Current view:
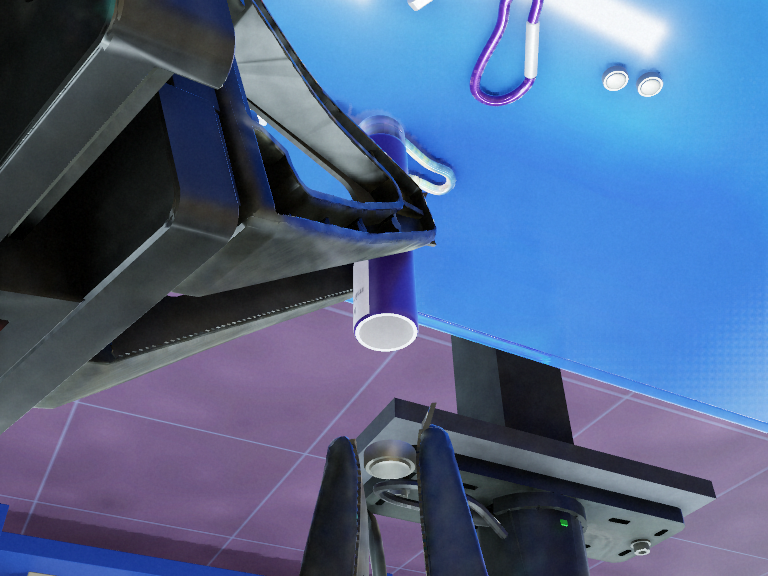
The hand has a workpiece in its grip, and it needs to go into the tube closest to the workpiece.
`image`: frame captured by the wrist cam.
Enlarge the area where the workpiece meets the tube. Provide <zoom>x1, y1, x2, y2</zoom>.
<zoom>240, 210, 520, 490</zoom>
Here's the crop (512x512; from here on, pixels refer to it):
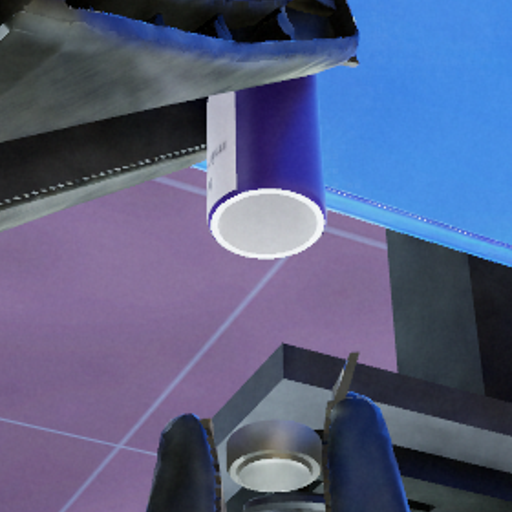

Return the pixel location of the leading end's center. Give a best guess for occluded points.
[274, 441]

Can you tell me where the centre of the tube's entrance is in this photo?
[267, 224]

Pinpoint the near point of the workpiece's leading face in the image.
[273, 417]

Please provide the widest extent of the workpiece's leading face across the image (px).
95 px

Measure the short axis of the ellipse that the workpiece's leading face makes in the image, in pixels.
46 px

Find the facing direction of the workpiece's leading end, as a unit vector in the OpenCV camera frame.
[-0.02, -0.77, 0.64]

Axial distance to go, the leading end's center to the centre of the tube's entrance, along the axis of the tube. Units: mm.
30 mm

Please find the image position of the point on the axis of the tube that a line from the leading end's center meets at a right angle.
[272, 476]

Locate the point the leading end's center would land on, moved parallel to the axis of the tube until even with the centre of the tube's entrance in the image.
[268, 185]

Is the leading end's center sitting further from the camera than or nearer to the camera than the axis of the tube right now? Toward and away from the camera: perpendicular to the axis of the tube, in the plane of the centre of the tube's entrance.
Nearer

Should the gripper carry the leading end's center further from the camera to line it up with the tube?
Yes
